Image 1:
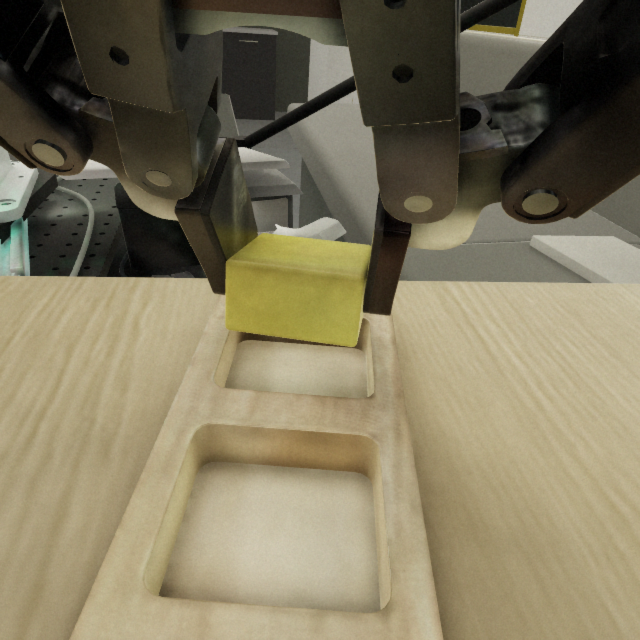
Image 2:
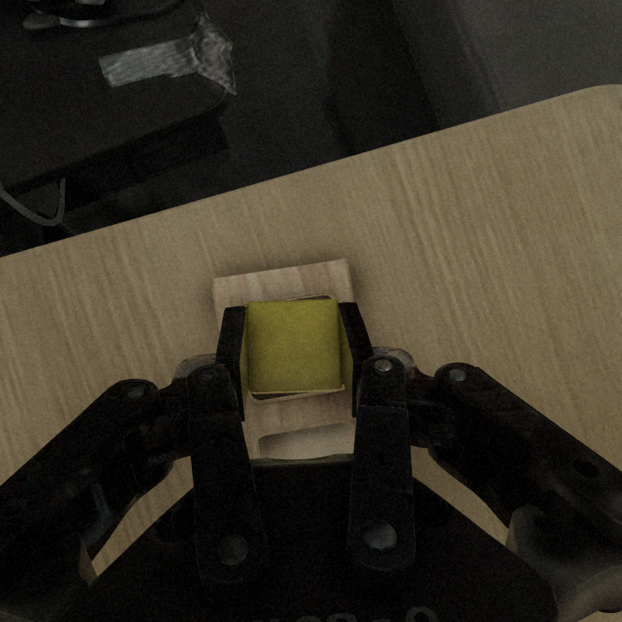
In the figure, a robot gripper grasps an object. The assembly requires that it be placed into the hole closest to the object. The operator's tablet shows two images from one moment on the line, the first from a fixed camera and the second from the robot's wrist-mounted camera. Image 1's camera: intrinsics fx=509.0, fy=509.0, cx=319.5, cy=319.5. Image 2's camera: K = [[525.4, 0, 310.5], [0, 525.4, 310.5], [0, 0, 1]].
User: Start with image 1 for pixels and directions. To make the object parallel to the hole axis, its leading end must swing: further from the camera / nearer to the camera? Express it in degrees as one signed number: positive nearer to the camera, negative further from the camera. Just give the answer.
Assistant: -9
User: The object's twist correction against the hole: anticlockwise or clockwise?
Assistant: The twist correction is anticlockwise.
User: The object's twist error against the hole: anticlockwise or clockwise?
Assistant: The twist error is clockwise.
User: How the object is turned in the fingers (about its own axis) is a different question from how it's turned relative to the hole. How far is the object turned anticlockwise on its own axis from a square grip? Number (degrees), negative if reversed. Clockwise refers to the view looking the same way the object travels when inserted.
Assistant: -1
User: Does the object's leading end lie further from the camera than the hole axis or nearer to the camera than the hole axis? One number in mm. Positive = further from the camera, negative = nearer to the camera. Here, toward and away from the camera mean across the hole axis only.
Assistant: -1
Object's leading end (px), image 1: [301, 316]
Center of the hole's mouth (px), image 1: [298, 347]
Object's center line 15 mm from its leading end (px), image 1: [305, 260]
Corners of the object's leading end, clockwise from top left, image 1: [258, 290], [366, 304], [356, 349], [223, 331]
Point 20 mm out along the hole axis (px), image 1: [301, 281]
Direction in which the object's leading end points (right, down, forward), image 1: [-0.08, 0.92, 0.38]
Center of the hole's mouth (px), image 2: [292, 348]
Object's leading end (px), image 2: [294, 350]
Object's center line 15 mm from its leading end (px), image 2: [293, 345]
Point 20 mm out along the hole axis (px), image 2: [292, 350]
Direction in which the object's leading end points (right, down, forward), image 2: [-0.03, 0.20, 0.98]
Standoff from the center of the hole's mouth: 10 mm
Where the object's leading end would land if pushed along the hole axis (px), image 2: [293, 349]
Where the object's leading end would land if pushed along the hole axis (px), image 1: [299, 348]
